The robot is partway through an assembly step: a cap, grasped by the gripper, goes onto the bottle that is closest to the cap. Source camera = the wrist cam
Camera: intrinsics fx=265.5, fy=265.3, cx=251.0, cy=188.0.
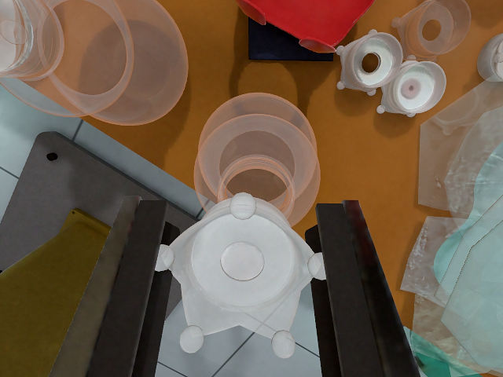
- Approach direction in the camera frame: [0.03, -0.33, 0.94]
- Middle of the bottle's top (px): [255, 201]
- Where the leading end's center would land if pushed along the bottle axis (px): [247, 215]
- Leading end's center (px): [244, 243]
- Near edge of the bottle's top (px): [258, 163]
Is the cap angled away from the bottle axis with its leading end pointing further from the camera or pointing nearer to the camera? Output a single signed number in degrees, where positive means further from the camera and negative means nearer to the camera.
7
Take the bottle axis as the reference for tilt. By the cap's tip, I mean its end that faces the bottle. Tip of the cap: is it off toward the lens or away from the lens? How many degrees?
Away from the lens, 7°
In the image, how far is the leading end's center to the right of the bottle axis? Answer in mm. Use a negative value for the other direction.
-3.6
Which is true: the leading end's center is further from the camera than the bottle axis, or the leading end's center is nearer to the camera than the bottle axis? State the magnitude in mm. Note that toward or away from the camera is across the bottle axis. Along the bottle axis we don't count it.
Further, 7.6 mm
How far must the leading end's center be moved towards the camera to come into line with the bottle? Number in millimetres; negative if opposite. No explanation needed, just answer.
7.6
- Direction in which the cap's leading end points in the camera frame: [0.02, -0.22, 0.98]
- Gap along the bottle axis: 26.4 mm
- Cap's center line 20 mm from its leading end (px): [241, 269]
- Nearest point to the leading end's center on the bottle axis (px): [254, 226]
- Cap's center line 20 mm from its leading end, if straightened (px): [241, 276]
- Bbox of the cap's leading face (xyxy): [195, 196, 293, 287]
